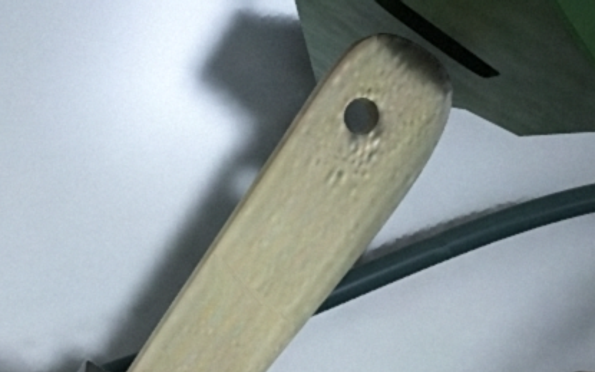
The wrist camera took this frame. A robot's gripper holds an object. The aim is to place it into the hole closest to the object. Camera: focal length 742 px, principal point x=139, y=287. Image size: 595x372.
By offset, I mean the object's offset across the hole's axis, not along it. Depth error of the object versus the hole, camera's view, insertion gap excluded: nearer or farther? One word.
farther
